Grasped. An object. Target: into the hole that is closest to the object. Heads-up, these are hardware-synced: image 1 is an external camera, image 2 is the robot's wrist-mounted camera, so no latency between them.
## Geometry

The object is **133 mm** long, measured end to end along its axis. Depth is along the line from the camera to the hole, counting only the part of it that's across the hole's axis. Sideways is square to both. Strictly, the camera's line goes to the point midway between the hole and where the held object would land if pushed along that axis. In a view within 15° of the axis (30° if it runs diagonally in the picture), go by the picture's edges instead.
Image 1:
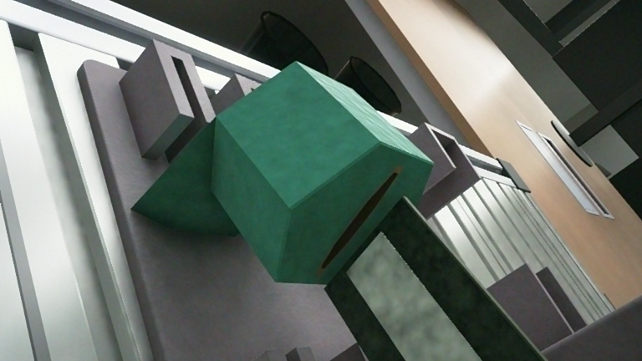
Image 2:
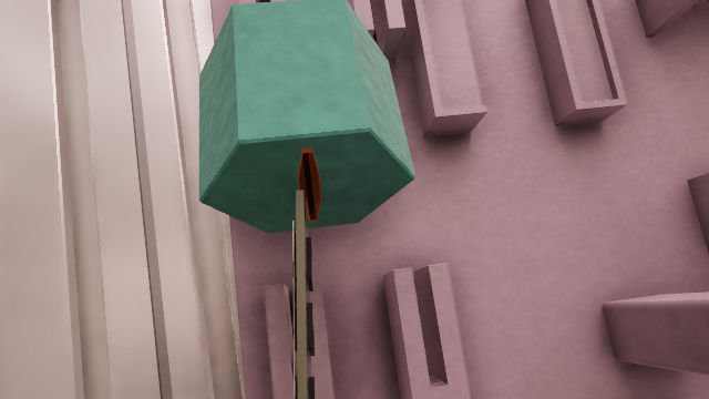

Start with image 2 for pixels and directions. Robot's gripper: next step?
Swing the object's rear end 5° to the right and 2° toward the viewer, pivoting on its leading end. Shift the object 2.3 mm to the right and 1.6 mm toward the viewer. Then guide it straight in.

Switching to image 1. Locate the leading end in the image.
(363,244)

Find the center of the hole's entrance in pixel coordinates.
(357,222)

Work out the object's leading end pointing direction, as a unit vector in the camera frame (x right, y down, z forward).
[-0.46, -0.62, 0.63]

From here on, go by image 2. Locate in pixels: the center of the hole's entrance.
(310,190)

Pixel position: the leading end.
(303,220)

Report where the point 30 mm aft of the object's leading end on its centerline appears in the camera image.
(305,357)

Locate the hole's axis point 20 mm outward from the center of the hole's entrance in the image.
(319,272)

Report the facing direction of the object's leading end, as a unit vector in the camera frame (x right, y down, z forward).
[-0.06, -0.91, 0.42]

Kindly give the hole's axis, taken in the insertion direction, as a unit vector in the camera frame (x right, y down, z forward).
[-0.15, -0.88, 0.45]

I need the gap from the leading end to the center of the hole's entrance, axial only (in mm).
6.6 mm

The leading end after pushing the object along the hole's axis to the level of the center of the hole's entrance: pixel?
(300,195)

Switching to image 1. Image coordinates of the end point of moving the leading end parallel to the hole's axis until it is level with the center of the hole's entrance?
(348,226)

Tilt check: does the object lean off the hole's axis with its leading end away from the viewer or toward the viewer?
away

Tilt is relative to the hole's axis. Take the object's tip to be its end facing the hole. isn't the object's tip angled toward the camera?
no
